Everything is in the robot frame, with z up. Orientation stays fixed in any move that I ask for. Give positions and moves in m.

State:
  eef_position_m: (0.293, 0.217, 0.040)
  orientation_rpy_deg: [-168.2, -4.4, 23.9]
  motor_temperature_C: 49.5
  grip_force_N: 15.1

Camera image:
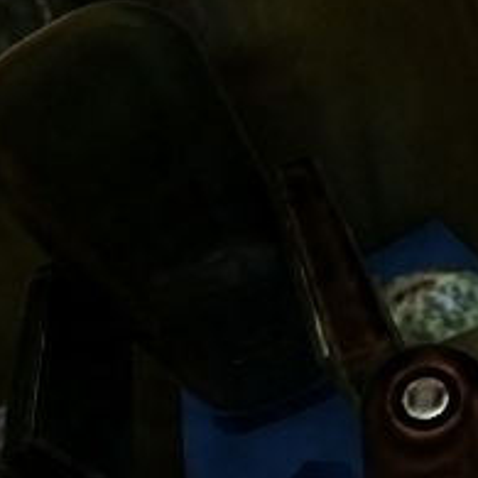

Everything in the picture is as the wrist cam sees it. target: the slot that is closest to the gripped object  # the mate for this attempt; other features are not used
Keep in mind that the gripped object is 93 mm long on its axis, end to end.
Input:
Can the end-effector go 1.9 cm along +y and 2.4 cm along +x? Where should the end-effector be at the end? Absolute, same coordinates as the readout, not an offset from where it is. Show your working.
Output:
Now at (0.293, 0.217, 0.040)
Move by (0.024, 0.019, 0.000)
x: 0.293 + 0.024 = 0.317
y: 0.217 + 0.019 = 0.236
z: 0.040 + 0.000 = 0.040
=> (0.317, 0.236, 0.040)
